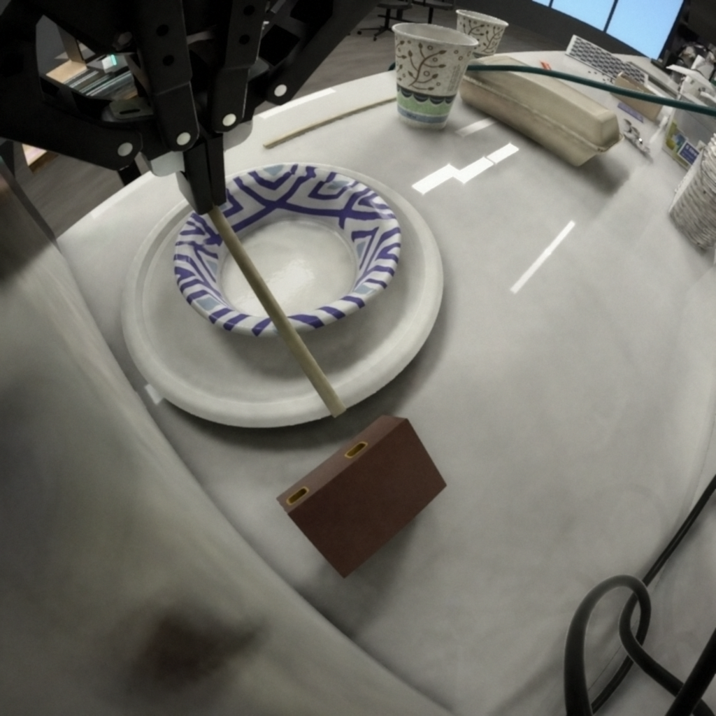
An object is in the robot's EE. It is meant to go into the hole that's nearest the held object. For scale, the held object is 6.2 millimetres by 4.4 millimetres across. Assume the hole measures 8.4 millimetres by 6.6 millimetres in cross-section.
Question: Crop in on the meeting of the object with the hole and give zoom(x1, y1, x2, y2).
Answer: zoom(280, 350, 430, 500)
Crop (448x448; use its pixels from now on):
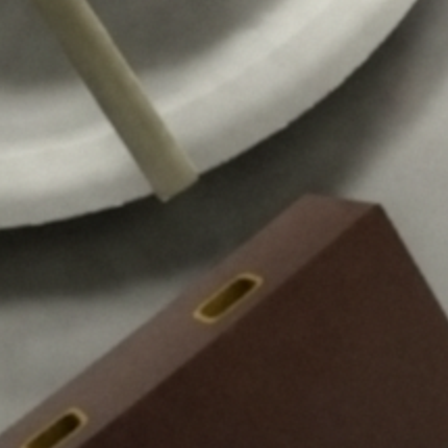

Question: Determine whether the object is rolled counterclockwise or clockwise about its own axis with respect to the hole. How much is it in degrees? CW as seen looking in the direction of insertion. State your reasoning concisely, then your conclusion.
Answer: Across its leading end, its midline runs from [160, 199] to [199, 175]
Matched to the hole, that would run from [162, 200] to [197, 174]
So it's rolled about 23° clockwise
=> 23 deg clockwise

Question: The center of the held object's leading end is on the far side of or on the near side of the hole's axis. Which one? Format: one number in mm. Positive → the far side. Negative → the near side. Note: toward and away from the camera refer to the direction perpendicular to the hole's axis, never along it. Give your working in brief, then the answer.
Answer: Leading end at [179, 187], hole at [227, 297]
Gap along the axis ≈ 15.7 mm
Pushed straight in, it lands at [238, 277]
Its miss has a component of 10.6 px to the far side
Scale that way ≈ 2.63 px/mm
Offset = 10.6 / 2.63 = 4.0 mm
=> 4.0

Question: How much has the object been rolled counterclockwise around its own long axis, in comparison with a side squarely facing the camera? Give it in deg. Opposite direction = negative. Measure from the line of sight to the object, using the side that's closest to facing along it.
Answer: -7
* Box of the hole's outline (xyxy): [199, 277, 256, 318]
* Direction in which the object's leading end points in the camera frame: [0.52, 0.84, 0.16]
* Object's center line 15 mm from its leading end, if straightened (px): [121, 95]
